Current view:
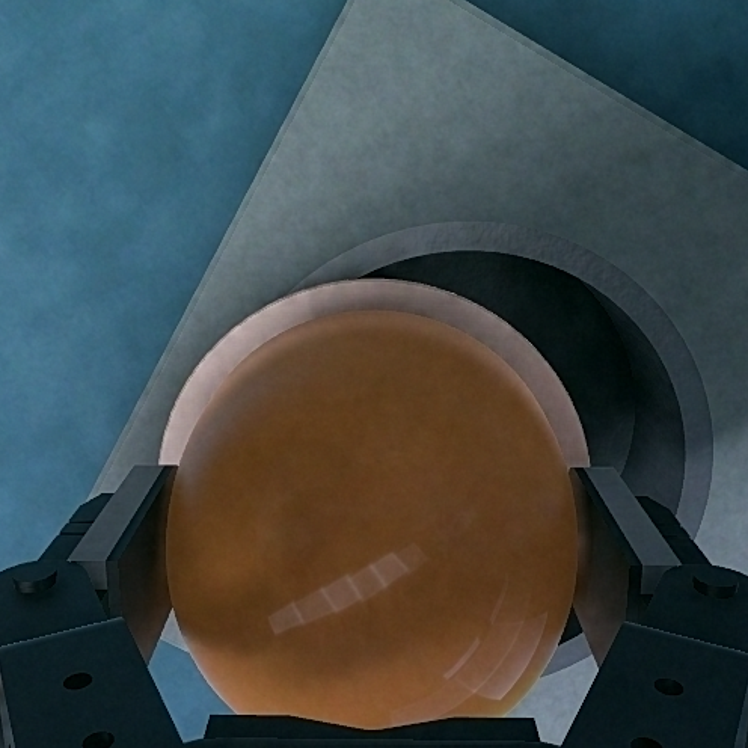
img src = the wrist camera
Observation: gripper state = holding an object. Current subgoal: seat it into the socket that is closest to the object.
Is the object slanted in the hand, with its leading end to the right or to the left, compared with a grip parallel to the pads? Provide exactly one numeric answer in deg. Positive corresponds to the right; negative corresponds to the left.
0.5

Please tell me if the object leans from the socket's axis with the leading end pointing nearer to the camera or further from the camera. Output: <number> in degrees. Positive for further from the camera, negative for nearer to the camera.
3.4

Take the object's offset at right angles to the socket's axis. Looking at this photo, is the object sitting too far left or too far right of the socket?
It's sitting too far left.

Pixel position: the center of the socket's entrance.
(462, 471)

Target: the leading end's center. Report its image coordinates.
(373, 492)

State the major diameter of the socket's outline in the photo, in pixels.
445 px

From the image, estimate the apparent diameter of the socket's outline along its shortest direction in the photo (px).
414 px

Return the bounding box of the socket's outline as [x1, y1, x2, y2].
[241, 250, 685, 668]

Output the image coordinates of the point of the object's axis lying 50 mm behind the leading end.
(368, 621)

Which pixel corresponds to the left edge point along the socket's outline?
(245, 504)

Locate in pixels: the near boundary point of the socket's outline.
(431, 253)

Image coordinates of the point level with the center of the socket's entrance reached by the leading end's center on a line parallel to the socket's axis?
(372, 483)
